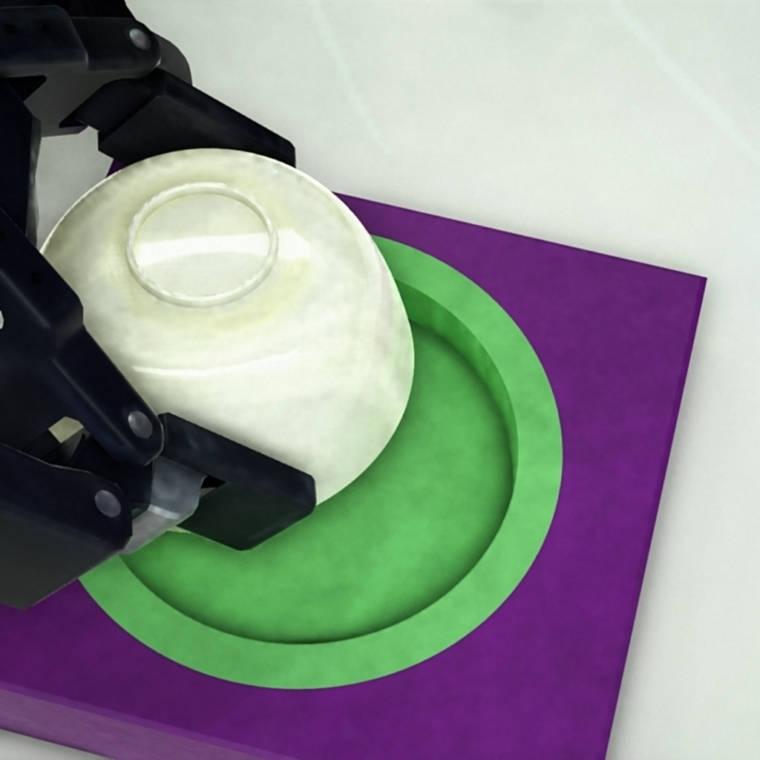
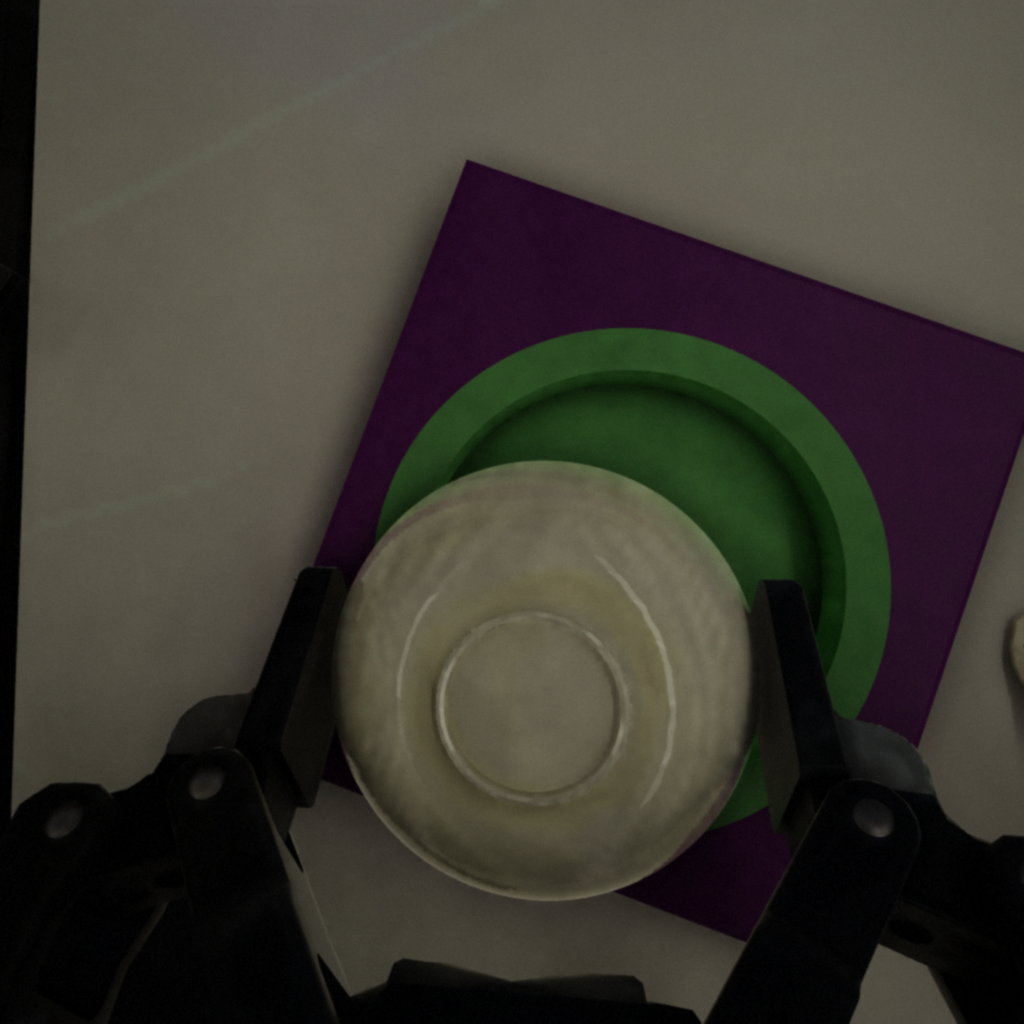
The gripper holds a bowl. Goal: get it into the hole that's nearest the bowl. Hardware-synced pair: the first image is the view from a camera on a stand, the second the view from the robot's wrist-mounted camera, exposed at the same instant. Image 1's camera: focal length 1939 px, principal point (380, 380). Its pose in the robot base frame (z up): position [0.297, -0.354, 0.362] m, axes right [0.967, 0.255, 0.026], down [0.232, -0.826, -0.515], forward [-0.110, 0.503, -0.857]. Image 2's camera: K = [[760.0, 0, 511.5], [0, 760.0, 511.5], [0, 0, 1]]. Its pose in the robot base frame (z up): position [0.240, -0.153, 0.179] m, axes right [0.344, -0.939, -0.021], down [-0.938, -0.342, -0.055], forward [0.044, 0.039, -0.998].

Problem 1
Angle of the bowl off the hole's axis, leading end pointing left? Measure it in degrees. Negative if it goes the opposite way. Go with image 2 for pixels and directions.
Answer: -4

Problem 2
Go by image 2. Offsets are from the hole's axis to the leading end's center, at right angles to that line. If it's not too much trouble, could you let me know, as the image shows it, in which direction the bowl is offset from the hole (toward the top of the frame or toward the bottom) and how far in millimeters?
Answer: Toward the bottom of the frame, 17 mm

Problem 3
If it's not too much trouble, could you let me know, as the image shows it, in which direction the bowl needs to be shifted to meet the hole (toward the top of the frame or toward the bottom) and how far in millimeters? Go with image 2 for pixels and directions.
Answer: Toward the top of the frame, 17 mm
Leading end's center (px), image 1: (212, 357)
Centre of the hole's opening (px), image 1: (303, 441)
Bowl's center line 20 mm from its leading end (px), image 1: (208, 297)
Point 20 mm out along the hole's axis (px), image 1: (302, 390)
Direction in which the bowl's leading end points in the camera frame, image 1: [-0.03, 0.57, 0.82]
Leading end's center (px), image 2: (543, 668)
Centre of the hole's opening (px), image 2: (629, 580)
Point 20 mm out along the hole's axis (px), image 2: (644, 584)
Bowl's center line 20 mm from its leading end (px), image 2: (537, 684)
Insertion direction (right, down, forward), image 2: [0.02, 0.05, 1.00]
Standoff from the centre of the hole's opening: 6 mm
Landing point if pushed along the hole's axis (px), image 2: (543, 663)
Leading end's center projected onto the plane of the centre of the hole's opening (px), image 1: (214, 372)

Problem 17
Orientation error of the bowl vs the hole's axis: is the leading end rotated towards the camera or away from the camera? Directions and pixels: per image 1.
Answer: Towards

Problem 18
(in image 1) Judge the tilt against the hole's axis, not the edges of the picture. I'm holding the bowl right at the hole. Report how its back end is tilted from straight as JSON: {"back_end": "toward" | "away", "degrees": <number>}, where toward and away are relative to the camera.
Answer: {"back_end": "away", "degrees": 4}
